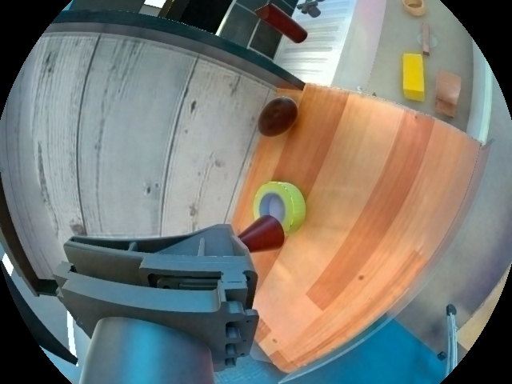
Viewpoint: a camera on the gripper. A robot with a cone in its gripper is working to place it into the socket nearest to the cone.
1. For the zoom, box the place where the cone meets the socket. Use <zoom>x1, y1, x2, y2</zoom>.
<zoom>210, 150, 350, 290</zoom>
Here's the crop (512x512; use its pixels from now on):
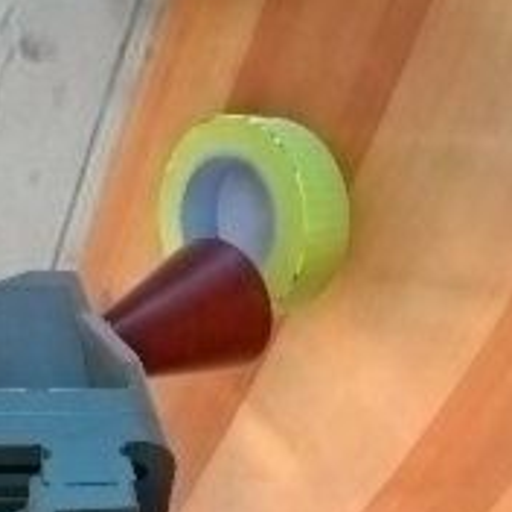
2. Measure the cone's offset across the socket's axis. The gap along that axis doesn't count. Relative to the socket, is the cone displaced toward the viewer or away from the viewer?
Toward the viewer
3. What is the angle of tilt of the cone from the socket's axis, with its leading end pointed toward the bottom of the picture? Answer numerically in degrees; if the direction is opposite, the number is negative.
-9
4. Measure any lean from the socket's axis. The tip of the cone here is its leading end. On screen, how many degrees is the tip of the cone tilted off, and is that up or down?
9°, up
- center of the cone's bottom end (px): (218, 303)
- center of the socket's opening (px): (223, 219)
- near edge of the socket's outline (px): (272, 210)
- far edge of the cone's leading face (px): (171, 307)
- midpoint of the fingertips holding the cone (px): (47, 336)
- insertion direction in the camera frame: [0.76, 0.02, 0.65]
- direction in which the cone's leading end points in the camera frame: [0.69, -0.12, 0.71]
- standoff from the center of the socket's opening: 16.6 mm
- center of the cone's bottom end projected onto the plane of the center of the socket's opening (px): (257, 295)
